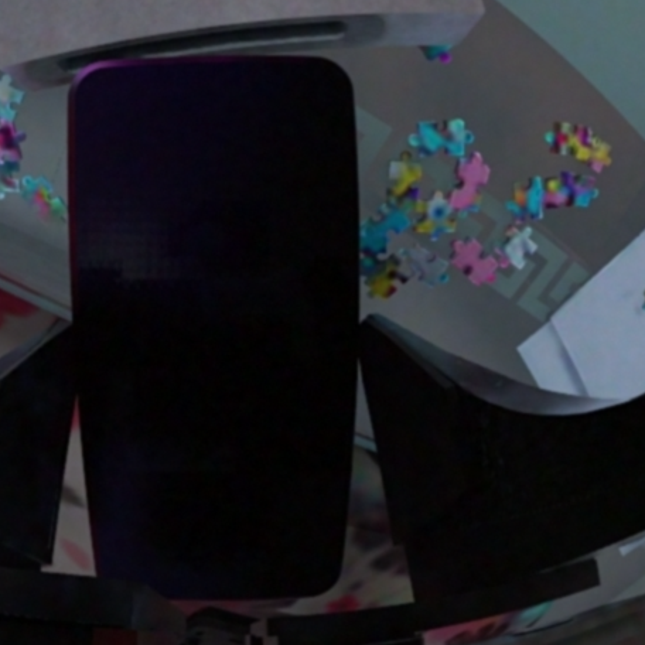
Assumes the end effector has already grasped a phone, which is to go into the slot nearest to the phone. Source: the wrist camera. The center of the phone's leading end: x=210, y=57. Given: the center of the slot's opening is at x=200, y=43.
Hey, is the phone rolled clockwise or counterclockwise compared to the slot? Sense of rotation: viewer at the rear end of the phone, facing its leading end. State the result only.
clockwise

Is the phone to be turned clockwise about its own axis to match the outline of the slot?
no

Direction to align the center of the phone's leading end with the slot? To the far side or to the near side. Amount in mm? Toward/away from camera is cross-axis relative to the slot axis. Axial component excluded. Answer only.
1.3 mm to the near side

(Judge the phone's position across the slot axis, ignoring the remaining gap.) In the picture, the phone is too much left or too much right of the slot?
Too much right

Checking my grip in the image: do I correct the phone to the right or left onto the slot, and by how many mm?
Left, 2.6 mm

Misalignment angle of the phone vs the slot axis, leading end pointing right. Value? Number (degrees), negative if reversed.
+4

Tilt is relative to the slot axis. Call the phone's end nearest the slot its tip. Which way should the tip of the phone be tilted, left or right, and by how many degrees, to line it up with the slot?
Left, 4 degrees
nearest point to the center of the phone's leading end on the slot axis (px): x=201, y=56
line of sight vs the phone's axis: 70 degrees

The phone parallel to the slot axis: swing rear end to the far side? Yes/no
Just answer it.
no

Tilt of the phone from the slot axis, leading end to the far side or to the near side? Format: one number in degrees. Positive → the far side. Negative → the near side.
-4
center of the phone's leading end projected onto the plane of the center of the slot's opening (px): x=209, y=44
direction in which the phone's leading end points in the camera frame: [-0.02, -0.99, -0.10]
